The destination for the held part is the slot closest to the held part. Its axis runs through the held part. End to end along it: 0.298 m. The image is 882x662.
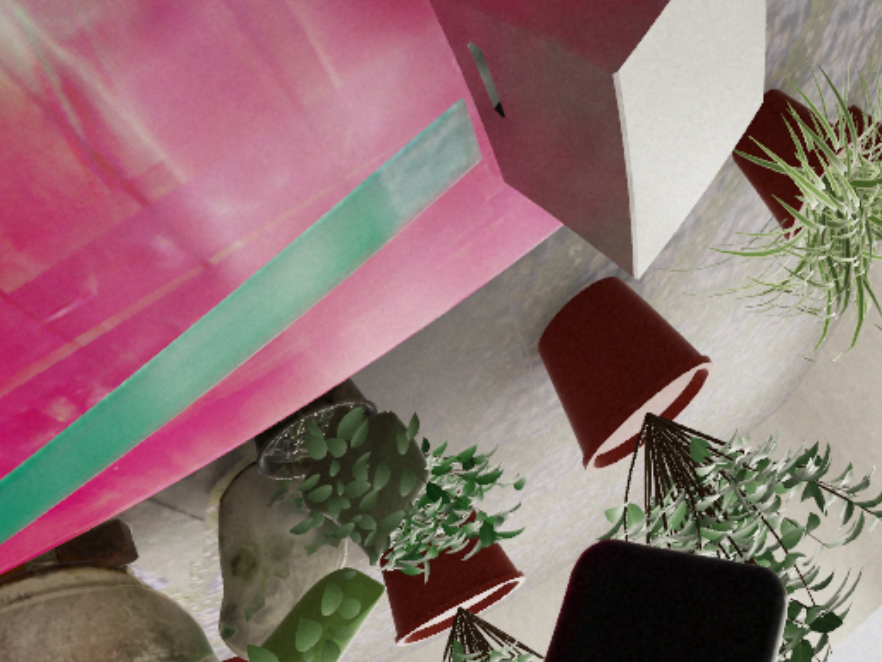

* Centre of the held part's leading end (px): [473, 129]
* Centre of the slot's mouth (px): [489, 82]
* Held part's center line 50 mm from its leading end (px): [246, 330]
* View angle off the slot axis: 66°
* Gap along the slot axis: 6.2 mm
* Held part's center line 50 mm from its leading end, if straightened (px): [262, 348]
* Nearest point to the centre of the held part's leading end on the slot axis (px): [466, 108]
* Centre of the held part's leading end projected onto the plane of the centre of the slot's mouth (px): [496, 104]

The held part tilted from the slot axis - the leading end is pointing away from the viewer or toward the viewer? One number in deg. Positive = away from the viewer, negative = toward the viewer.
2

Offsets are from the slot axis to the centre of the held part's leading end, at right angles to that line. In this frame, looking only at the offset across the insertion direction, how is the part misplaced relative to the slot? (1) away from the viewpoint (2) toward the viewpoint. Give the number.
1

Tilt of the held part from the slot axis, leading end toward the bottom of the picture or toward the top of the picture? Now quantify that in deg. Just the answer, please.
Down, 4°

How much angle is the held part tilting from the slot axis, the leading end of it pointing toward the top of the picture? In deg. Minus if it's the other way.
-4

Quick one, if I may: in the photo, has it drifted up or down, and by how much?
Down, 3.1 mm

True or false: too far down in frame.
True
